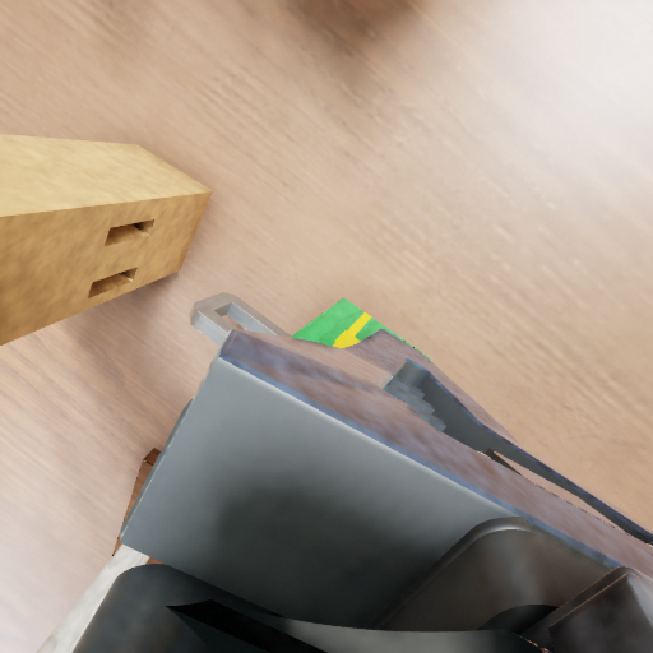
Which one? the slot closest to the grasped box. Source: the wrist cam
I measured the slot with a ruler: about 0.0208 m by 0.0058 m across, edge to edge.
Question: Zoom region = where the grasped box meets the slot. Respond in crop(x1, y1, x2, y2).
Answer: crop(0, 130, 290, 420)
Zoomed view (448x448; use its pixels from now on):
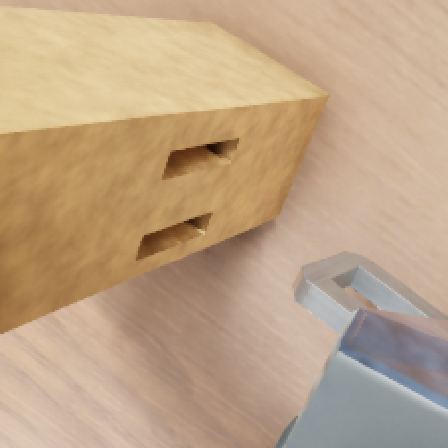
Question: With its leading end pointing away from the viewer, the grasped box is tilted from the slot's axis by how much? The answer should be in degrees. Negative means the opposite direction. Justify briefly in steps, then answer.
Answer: Leading end at [319, 267]
10 mm back along its center line: [361, 298]
If it were straight, that would be at [365, 295]
The difference has a component of 1.1 px toward the viewer
At about 1.01 px/mm, that's 1.1 / 1.01 = 1.1 mm
Its rear end leans asin(1.1 / 10) = 6° that way, so its leading end points away from the viewer
Final answer: 6
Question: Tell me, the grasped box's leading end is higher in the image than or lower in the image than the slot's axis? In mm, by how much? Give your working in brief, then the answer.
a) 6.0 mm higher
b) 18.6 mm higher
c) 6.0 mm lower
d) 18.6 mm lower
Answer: Leading end at [319, 267], slot at [203, 157]
Gap along the axis ≈ 29.3 mm
Pushed straight in, it lands at [184, 184]
Its miss has a component of 32.7 px toward the bottom of the picture
Scale that way ≈ 5.41 px/mm
Offset = 32.7 / 5.41 = 6.0 mm
Final answer: c
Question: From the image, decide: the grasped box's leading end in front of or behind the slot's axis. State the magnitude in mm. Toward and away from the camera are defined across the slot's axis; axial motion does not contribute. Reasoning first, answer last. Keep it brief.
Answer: Leading end at [319, 267], slot at [203, 157]
Gap along the axis ≈ 29.3 mm
Pushed straight in, it lands at [184, 184]
Its miss has a component of 0.3 px toward the viewer
Scale that way ≈ 2.7 px/mm
Offset = 0.3 / 2.7 = 0.1 mm
Final answer: in front, 0.1 mm
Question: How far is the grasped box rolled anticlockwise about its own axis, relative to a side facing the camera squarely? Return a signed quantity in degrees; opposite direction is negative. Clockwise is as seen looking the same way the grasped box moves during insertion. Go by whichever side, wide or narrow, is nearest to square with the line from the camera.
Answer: 31
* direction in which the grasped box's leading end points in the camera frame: [-0.81, -0.58, 0.11]
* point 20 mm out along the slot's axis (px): [294, 214]
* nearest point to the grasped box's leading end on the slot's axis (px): [337, 240]
